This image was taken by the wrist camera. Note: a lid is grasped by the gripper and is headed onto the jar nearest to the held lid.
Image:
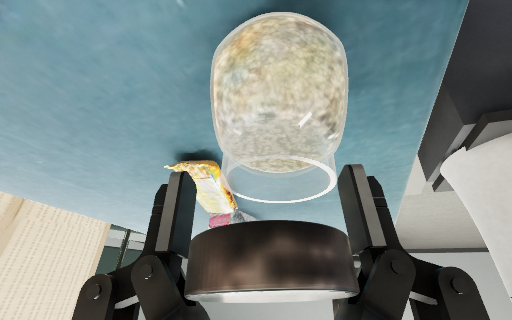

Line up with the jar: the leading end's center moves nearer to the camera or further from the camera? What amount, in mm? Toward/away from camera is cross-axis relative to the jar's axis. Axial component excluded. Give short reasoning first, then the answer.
Leading end at (268, 245), jar at (277, 183)
Gap along the axis ≈ 32.8 mm
Pushed straight on, it lands at (269, 176)
Its miss has a component of 7.5 px nearer to the camera
Scale that way ≈ 0.81 px/mm
Offset = 7.5 / 0.81 = 9.3 mm
Answer: 9.3 mm further

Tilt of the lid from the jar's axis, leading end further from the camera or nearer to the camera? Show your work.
If it were straight, the lid would be seen about 80° from end-on
It's seen about 76° from end-on
Its rear end leans 80 - 76 = 4° nearer to the camera, so its leading end points further from the camera
Answer: Further

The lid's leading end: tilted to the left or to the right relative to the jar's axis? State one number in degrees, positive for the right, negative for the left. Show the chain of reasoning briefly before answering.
Leading end at (268, 245)
10 mm back along its center line: (269, 270)
If it were straight, that would be at (268, 270)
The difference has a component of 1.6 px to the right
At about 2.45 px/mm, that's 1.6 / 2.45 = 0.7 mm
Its rear end leans asin(0.7 / 10) = 4° that way, so its leading end points to the left
Answer: -4

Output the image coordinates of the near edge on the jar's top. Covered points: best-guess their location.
(278, 154)

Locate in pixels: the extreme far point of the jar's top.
(276, 203)

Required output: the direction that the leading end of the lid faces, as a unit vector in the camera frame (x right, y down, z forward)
[-0.02, -0.83, 0.55]

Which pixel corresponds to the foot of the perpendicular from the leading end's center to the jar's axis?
(277, 249)
